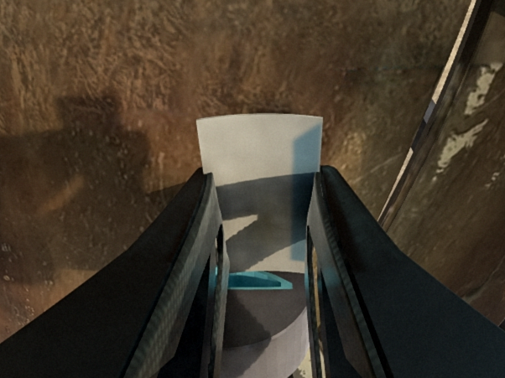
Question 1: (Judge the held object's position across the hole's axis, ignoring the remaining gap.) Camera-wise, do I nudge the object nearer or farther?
farther
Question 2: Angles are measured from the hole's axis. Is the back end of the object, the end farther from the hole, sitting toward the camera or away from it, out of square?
Toward the camera
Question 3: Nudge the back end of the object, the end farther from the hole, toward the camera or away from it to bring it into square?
Away from it
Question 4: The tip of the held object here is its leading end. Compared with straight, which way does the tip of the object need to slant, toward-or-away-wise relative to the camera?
Toward the camera
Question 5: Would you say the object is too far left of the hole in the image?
No
